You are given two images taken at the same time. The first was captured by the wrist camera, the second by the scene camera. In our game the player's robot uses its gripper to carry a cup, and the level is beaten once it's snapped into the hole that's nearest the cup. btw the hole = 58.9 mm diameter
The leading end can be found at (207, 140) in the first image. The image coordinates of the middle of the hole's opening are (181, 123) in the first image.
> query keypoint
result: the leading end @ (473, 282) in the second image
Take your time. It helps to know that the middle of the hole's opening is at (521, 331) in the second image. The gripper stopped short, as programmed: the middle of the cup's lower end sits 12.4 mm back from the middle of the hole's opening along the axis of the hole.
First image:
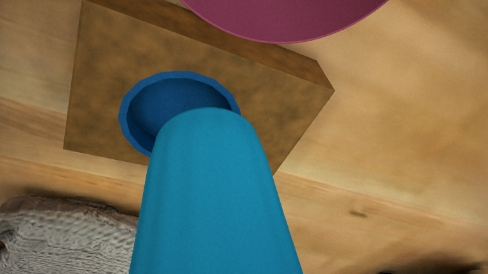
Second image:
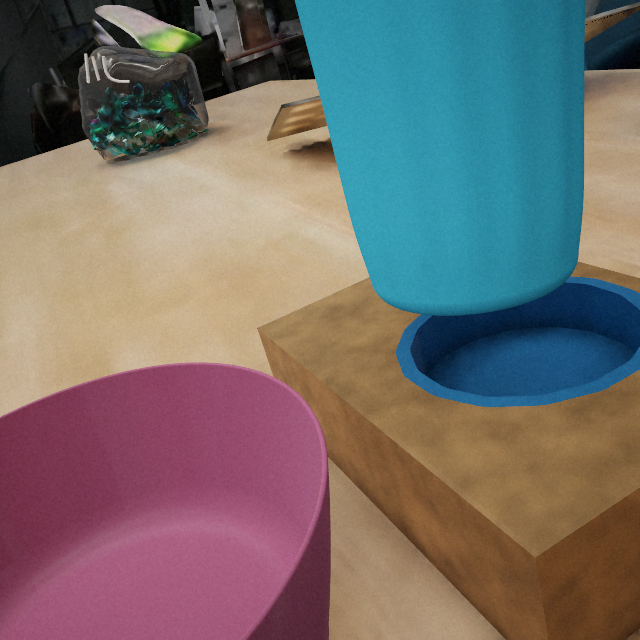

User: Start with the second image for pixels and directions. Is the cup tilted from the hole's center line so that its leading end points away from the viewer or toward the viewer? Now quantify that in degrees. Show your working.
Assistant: Leading end at (473, 282)
50 mm back along its center line: (449, 92)
If it were straight, that would be at (440, 96)
The difference has a component of 3.1 px away from the viewer
At about 0.7 px/mm, that's 3.1 / 0.7 = 4.4 mm
Its back end leans asin(4.4 / 50) = 5° that way, so its leading end points toward the viewer
Answer: Toward, 5°
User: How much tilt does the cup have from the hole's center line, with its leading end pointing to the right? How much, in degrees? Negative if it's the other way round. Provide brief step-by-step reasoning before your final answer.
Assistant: Leading end at (473, 282)
50 mm back along its center line: (449, 92)
If it were straight, that would be at (440, 96)
The difference has a component of 8.5 px to the right
At about 4.24 px/mm, that's 8.5 / 4.24 = 2.0 mm
Its back end leans asin(2.0 / 50) = 2° that way, so its leading end points to the left
Answer: -2
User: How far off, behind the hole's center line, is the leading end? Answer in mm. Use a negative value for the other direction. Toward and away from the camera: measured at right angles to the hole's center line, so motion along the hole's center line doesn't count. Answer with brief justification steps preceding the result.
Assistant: The second image: leading end at (473, 282), hole at (521, 331)
The first image: leading end at (207, 140), hole at (181, 123)
Let g be the gap along the axis, d the offset away from the second image's camera, and s the offset to the right in the second image
s ≈ -10.4 mm
In the second image it looks 15.1 mm out along the axis: 0.87 g + 0.49 d + 0.02 s = 15.1
In the first image it looks 13.8 mm across the axis (right is positive): 0.61 d - 0.79 s = 13.8
Solving: g = 12.4 mm, d = 9.2 mm
Answer: 9.2
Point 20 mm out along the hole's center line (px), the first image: (180, 147)
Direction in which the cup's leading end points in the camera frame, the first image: [-0.13, -0.73, 0.67]
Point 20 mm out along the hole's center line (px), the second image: (511, 263)
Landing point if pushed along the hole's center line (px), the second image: (479, 321)
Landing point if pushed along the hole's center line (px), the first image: (206, 125)
